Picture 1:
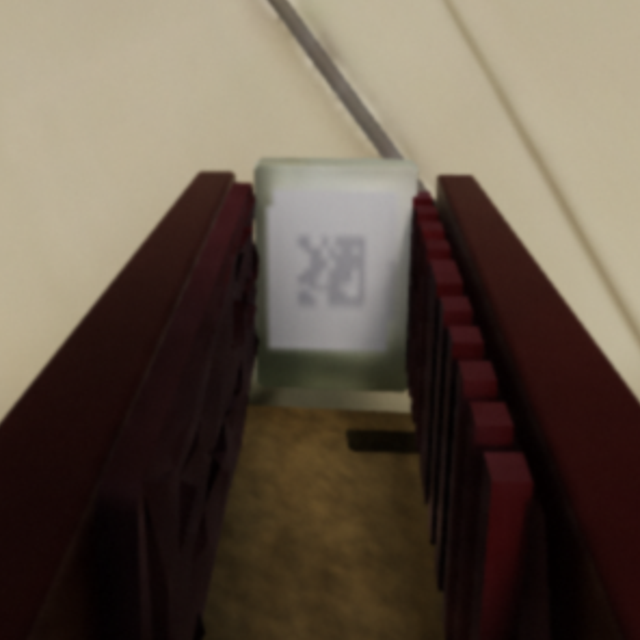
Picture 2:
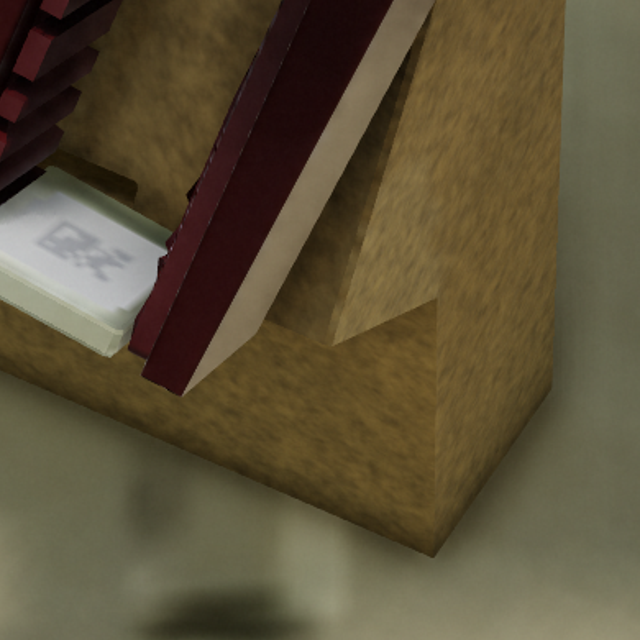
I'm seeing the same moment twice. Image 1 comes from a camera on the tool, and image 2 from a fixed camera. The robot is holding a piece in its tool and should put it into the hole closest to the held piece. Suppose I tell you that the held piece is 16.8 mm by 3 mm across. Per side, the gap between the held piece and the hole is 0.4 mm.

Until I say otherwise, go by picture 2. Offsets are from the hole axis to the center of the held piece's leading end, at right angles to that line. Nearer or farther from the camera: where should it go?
farther
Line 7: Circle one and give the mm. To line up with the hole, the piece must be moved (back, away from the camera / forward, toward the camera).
Back, away from the camera, 9 mm
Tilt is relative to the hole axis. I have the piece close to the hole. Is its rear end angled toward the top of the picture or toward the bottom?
Bottom
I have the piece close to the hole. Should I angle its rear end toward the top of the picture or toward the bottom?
Top
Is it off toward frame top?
No
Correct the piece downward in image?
No
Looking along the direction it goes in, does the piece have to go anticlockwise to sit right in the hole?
Yes
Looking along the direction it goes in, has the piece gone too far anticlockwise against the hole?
No
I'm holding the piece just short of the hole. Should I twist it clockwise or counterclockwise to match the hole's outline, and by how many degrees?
Counterclockwise, 9 degrees.
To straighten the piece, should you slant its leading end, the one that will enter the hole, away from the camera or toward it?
toward
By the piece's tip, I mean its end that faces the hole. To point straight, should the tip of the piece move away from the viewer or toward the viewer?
toward
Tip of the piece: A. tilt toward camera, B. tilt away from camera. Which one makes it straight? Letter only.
A
